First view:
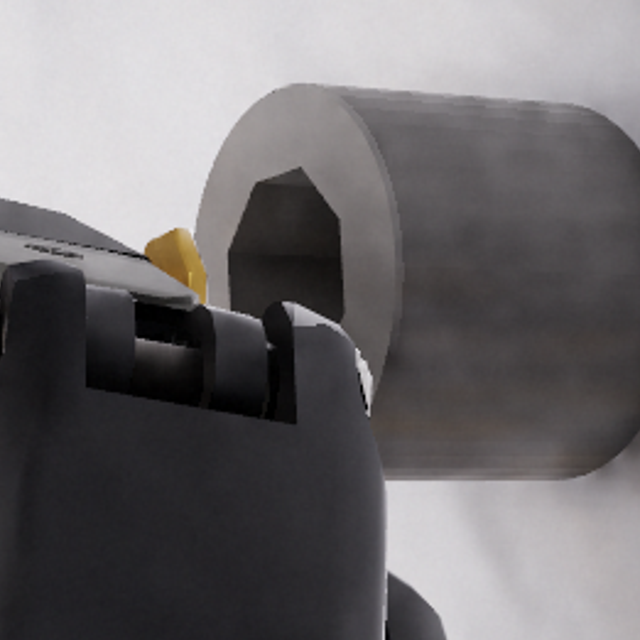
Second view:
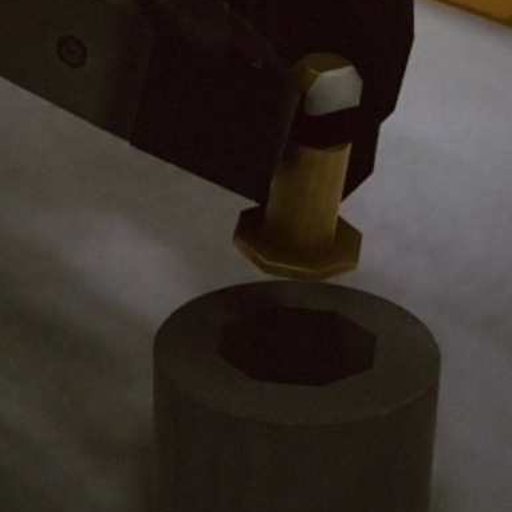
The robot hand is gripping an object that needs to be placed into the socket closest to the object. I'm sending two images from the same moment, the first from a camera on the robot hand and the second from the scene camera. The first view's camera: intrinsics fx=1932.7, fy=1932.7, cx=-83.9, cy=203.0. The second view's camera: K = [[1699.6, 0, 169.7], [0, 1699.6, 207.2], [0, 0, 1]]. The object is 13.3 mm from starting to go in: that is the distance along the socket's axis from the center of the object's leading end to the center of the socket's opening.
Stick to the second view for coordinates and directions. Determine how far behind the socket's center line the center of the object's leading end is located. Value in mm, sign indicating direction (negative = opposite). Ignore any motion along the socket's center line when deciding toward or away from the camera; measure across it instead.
4.9

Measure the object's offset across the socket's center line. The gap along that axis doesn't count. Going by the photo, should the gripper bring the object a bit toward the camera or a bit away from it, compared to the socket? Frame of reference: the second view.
A bit toward the camera, 4.9 mm.

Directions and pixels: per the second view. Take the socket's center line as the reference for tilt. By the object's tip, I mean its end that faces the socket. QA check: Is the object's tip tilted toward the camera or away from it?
The tip is tilted 6° away from the camera.

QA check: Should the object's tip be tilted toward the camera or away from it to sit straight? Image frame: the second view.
The tip should be tilted 6° toward the camera.

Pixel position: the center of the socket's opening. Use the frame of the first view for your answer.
x=282, y=280

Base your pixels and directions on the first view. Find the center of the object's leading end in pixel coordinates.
x=175, y=323

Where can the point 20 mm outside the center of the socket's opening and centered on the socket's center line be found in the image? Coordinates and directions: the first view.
x=109, y=274

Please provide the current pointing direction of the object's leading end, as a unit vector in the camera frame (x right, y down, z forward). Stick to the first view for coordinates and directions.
[0.97, 0.12, 0.21]

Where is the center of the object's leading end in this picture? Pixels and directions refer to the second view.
x=296, y=246

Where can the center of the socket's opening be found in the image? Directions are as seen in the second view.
x=296, y=344

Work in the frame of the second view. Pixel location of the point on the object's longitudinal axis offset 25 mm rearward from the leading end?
x=323, y=93

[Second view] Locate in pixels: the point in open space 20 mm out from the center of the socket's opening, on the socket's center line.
x=301, y=219

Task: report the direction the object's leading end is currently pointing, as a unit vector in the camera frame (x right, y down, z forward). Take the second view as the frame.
[-0.11, 0.85, 0.52]

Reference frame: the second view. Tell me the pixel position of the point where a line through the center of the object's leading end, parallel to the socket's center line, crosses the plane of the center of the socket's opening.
x=293, y=328

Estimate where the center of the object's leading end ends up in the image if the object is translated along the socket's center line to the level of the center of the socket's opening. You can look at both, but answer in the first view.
x=290, y=326

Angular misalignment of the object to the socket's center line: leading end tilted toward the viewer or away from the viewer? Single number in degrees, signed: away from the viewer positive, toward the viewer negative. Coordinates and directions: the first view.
-8

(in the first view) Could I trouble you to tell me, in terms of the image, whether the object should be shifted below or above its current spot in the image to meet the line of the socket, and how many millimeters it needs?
Above, 4.7 mm

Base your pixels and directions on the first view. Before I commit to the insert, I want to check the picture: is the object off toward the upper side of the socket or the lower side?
It's off toward the lower side in the picture.
